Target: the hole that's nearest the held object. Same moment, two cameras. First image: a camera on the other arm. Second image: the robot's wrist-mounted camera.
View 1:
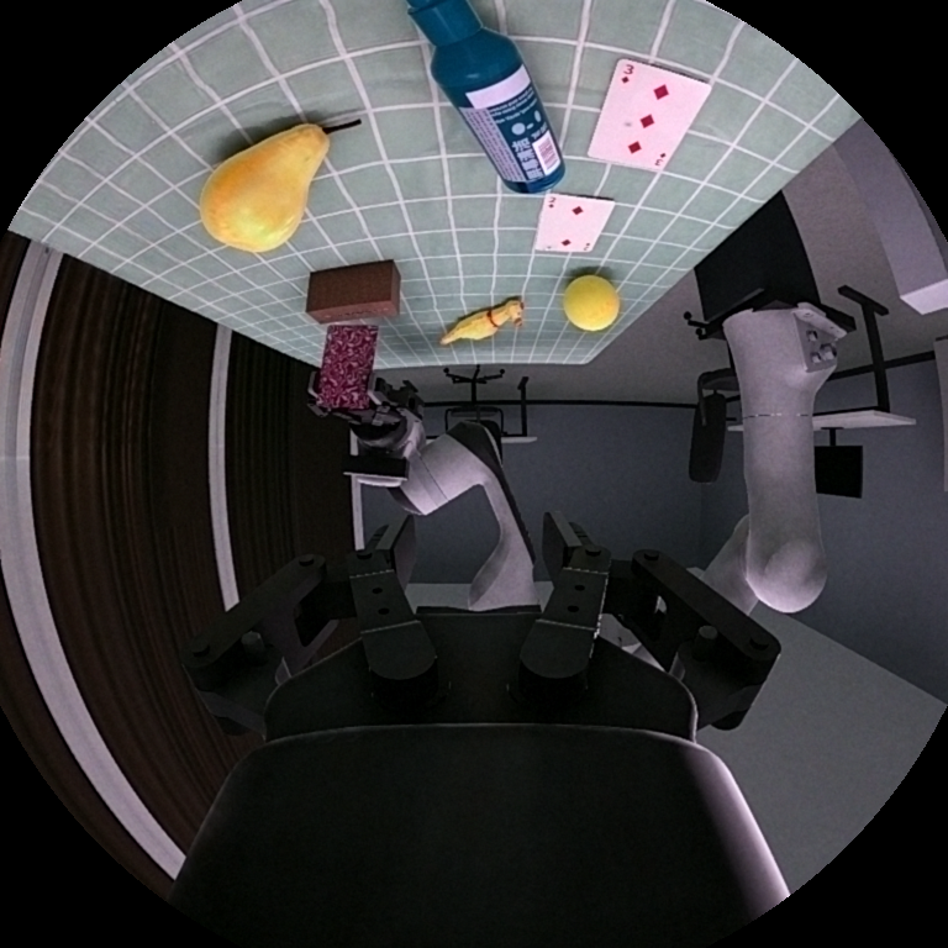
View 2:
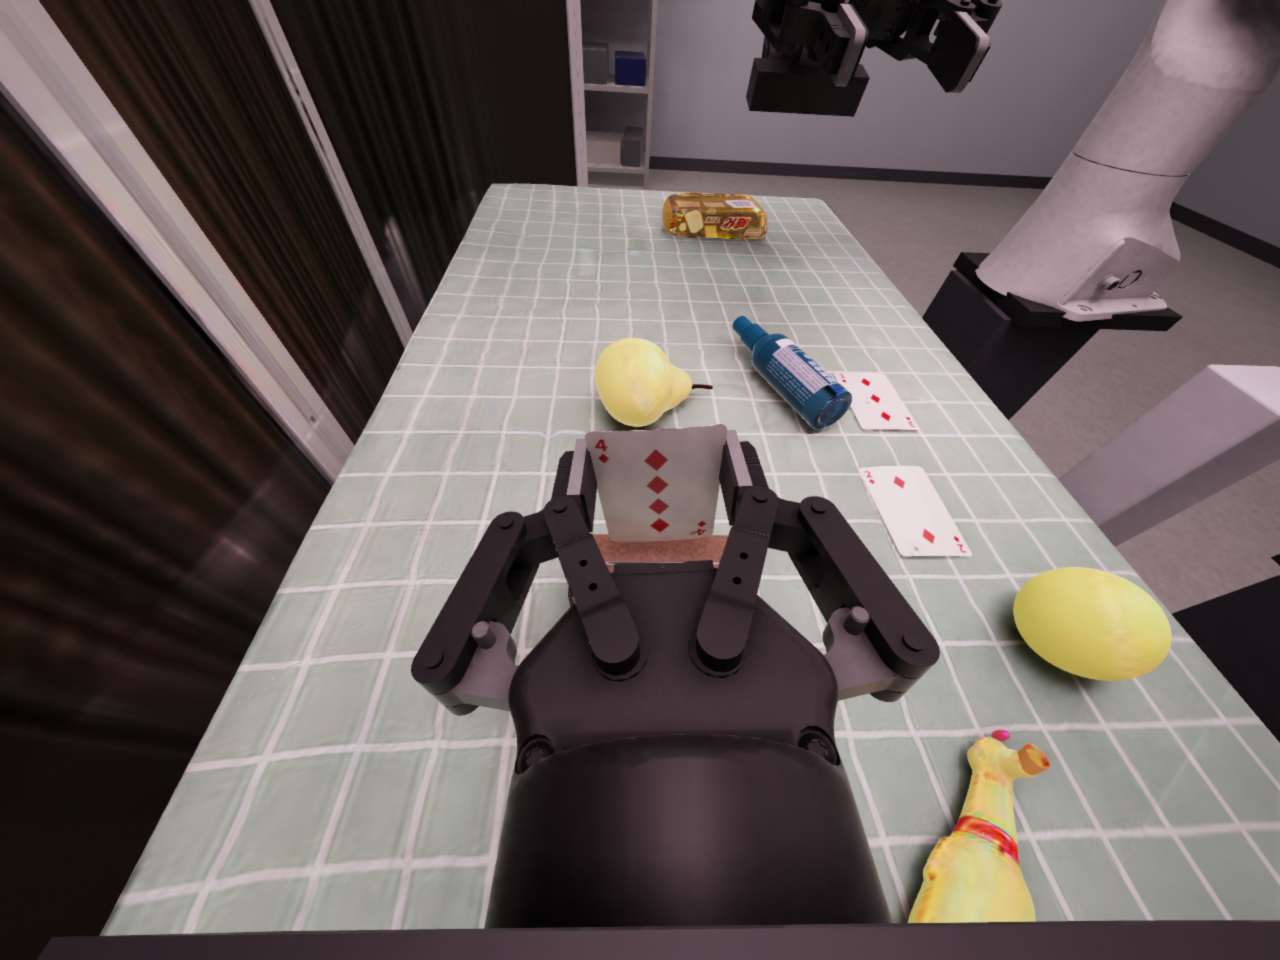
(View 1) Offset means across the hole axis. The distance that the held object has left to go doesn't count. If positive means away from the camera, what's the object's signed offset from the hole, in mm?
-6.9 mm

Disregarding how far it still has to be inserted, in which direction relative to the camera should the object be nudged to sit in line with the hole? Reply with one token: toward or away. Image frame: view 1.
away

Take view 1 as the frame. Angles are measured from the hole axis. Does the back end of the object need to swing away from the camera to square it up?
No

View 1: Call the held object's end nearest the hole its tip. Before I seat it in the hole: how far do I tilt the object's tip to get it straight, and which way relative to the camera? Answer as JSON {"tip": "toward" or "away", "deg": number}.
{"tip": "away", "deg": 3}

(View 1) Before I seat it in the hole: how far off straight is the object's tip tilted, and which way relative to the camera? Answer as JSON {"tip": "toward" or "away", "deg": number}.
{"tip": "toward", "deg": 3}

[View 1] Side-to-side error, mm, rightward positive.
-2.3 mm

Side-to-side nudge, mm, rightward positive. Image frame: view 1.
2.3 mm

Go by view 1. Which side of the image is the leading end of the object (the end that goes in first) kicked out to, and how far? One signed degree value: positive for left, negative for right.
-6°

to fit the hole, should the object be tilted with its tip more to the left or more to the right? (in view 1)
left
